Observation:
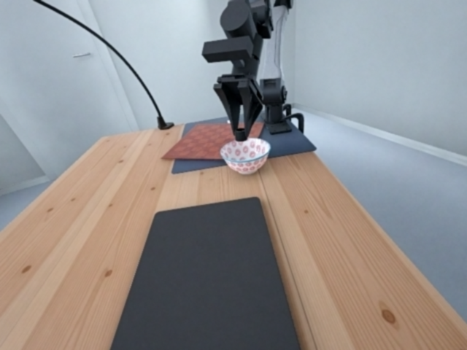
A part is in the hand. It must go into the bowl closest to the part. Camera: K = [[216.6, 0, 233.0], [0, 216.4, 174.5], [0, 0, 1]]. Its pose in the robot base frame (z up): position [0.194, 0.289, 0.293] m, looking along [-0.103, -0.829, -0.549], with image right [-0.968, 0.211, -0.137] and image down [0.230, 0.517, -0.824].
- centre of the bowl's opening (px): x=245, y=148
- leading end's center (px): x=241, y=139
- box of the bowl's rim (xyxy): [221, 138, 269, 160]
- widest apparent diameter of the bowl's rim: 48 px
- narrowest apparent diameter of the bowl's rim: 22 px
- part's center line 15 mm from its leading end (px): x=241, y=133
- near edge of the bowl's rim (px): x=246, y=160
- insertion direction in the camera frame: [0.14, 0.82, 0.55]
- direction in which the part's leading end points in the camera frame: [0.08, 0.88, 0.46]
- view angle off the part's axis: 71°
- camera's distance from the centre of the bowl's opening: 52.2 cm
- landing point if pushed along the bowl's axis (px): x=242, y=148
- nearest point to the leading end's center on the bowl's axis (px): x=244, y=140

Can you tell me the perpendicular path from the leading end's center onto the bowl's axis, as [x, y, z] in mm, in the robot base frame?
[-5.6, 4.7, 0.0]

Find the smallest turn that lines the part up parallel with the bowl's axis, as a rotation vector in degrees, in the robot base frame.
[-5, 5, 0]

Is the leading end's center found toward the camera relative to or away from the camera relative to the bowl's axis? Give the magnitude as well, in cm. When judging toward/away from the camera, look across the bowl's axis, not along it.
Can't tell exactly from this view: somewhere between 0.70 cm toward and 1.50 cm away. A closer look or another angle would help.

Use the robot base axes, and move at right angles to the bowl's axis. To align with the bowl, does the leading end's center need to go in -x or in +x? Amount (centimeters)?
Hard to tell from this view: probably between 0.80 cm -x and 0.20 cm +x. A closer look or another angle would help.

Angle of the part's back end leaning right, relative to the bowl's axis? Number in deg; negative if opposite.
4
